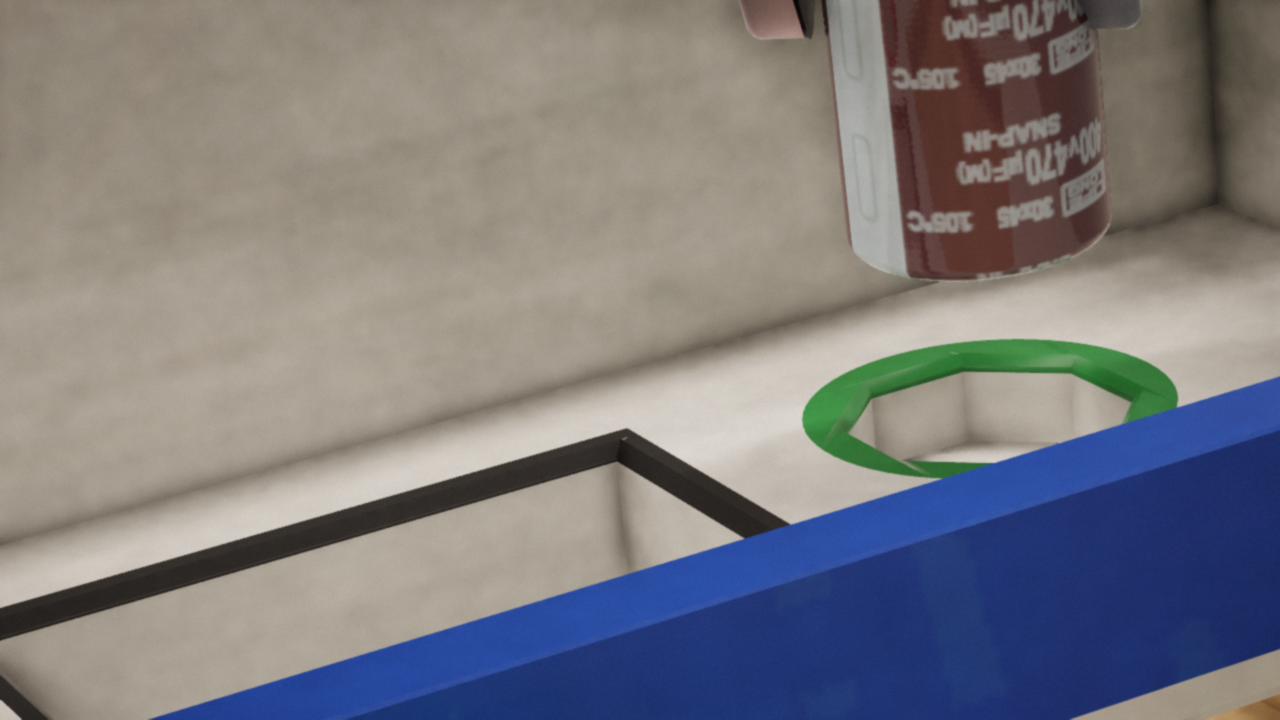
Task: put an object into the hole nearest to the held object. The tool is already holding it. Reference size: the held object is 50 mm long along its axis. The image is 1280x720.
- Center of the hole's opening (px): (988,406)
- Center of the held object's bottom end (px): (980,235)
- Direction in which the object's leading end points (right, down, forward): [0.12, 0.92, 0.38]
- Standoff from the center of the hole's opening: 22.6 mm
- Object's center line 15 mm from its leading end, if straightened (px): (972,110)
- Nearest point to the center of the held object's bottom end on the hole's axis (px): (976,224)
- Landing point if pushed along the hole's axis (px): (992,418)
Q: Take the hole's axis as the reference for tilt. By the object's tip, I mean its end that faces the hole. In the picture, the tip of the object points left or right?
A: right
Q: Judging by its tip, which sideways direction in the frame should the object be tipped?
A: Left
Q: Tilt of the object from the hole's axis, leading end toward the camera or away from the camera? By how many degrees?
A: 2° away
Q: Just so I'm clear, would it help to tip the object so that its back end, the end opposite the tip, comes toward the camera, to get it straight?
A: No
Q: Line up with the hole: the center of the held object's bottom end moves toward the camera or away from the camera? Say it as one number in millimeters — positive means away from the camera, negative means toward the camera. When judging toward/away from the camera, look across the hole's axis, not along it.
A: 4.0
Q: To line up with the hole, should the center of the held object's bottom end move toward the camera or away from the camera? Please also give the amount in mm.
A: 4.0 mm away
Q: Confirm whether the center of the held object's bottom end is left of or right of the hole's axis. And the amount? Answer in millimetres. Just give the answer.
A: 0.4 mm right
